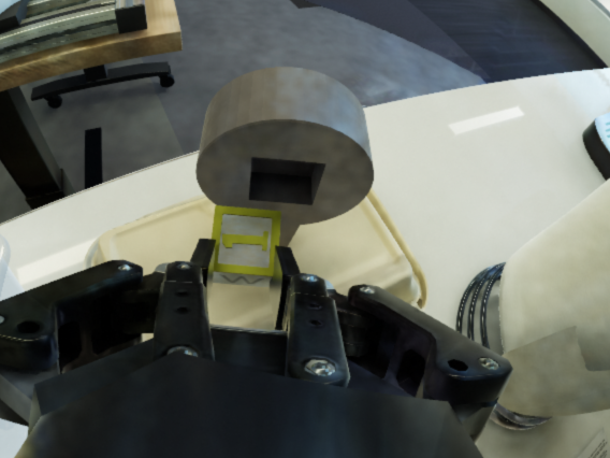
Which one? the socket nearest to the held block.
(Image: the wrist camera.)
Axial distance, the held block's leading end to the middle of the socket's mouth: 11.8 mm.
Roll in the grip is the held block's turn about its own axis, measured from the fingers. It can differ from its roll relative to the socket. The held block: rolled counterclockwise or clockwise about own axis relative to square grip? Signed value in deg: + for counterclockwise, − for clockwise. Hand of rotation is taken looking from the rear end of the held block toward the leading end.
2
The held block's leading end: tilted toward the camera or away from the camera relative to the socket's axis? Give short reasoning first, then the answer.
Leading end at (247, 219)
20 mm back along its center line: (243, 260)
If it were straight, that would be at (244, 258)
The difference has a component of 3.4 px away from the camera
At about 0.89 px/mm, that's 3.4 / 0.89 = 3.8 mm
Its rear end leans asin(3.8 / 20) = 11° that way, so its leading end points toward the camera
Answer: toward
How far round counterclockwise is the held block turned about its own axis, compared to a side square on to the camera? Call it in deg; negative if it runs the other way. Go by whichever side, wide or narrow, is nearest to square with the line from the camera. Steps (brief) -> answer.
Across its leading end, its midline runs from (216, 216) to (277, 222)
Square to the camera, that would run from (216, 216) to (277, 222)
So it's rolled about 0°
Answer: 0
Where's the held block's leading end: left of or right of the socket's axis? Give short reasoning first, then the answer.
Leading end at (247, 219), socket at (284, 183)
Gap along the axis ≈ 11.8 mm
Pushed straight in, it lands at (248, 198)
Its miss has a component of 35.3 px left
Scale that way ≈ 2.13 px/mm
Offset = 35.3 / 2.13 = 16.6 mm
Answer: left
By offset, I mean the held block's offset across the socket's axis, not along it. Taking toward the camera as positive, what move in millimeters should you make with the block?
14.6 mm
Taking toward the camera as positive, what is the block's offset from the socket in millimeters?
-14.6 mm
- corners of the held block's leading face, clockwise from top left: (215, 205), (281, 211), (274, 231), (217, 226)
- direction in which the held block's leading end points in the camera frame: [0.08, -0.96, 0.26]
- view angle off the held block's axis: 71°
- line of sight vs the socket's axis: 55°
